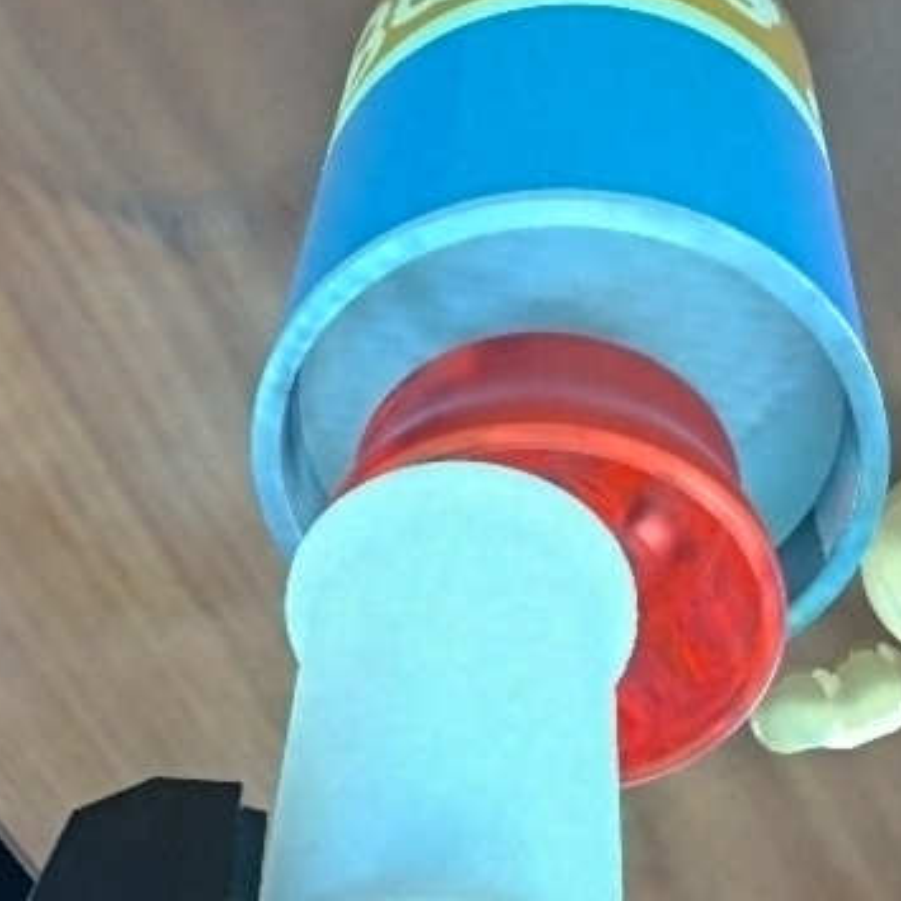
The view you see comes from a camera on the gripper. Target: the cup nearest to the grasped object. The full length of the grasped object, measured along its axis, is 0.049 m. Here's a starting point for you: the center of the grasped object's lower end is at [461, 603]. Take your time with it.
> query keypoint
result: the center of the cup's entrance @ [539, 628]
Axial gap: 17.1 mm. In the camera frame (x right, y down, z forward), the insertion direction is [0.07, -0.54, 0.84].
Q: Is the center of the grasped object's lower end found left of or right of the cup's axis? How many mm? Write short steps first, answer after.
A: Leading end at [461, 603], cup at [539, 628]
Gap along the axis ≈ 17.1 mm
Pushed straight in, it lands at [474, 476]
Its miss has a component of 75.9 px left
Scale that way ≈ 10.65 px/mm
Offset = 75.9 / 10.65 = 7.1 mm
Answer: left, 7.1 mm
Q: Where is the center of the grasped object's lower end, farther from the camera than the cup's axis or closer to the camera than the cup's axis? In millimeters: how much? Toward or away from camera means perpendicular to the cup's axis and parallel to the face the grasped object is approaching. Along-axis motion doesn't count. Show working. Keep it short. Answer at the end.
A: Leading end at [461, 603], cup at [539, 628]
Gap along the axis ≈ 17.1 mm
Pushed straight in, it lands at [474, 476]
Its miss has a component of 146.7 px closer to the camera
Scale that way ≈ 8.13 px/mm
Offset = 146.7 / 8.13 = 18.0 mm
Answer: closer, 18.0 mm
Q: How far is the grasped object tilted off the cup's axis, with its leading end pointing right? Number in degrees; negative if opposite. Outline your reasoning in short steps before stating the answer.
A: Leading end at [461, 603]
30 mm back along its center line: [444, 870]
If it were straight, that would be at [433, 891]
The difference has a component of 10.1 px right
At about 14.23 px/mm, that's 10.1 / 14.23 = 0.7 mm
Its tail end leans asin(0.7 / 30) = 1° that way, so its leading end points left
Answer: -1
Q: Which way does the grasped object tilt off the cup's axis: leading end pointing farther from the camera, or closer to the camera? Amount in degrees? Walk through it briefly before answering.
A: Leading end at [461, 603]
30 mm back along its center line: [444, 870]
If it were straight, that would be at [433, 891]
The difference has a component of 21.5 px closer to the camera
At about 9.52 px/mm, that's 21.5 / 9.52 = 2.3 mm
Its tail end leans asin(2.3 / 30) = 4° that way, so its leading end points farther from the camera
Answer: farther, 4°
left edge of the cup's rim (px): [317, 611]
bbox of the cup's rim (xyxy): [318, 451, 764, 784]
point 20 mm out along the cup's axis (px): [532, 786]
